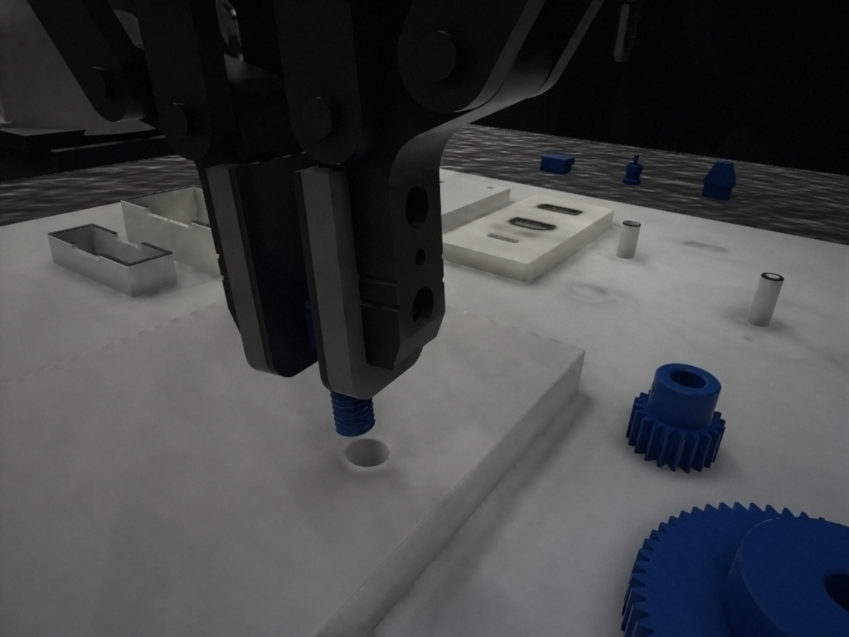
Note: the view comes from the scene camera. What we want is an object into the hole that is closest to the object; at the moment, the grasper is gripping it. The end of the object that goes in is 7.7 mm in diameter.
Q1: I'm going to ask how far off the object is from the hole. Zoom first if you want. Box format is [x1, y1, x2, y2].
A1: [280, 330, 460, 510]
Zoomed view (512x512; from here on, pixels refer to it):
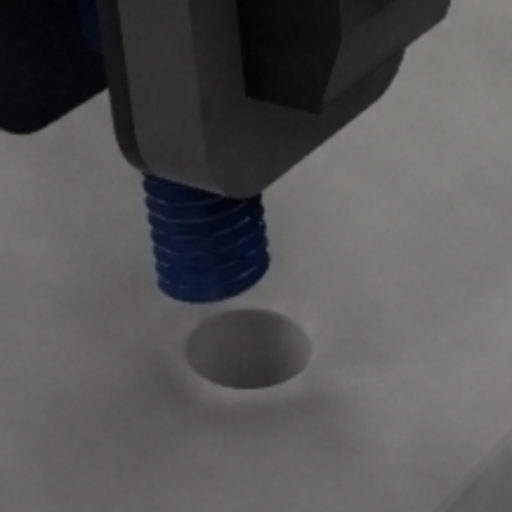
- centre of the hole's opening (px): (249, 345)
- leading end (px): (214, 275)
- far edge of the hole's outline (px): (249, 307)
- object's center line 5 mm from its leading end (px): (205, 211)
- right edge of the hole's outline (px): (311, 344)
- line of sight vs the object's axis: 59 degrees
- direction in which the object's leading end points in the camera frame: [0.08, 0.93, 0.37]
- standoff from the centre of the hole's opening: 9.3 mm
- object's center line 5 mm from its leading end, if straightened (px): (214, 214)
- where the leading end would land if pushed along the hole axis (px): (214, 383)
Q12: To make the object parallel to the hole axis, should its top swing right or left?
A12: right
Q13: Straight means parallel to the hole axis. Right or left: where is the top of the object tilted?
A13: left
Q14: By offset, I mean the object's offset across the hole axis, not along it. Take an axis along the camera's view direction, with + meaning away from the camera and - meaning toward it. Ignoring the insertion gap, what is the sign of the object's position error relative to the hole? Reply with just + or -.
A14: -
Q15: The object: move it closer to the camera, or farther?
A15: Farther
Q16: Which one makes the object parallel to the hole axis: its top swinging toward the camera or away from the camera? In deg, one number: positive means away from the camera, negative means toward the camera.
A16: -5
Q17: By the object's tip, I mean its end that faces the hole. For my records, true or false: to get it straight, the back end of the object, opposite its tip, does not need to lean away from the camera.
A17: True
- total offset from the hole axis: 4.8 mm
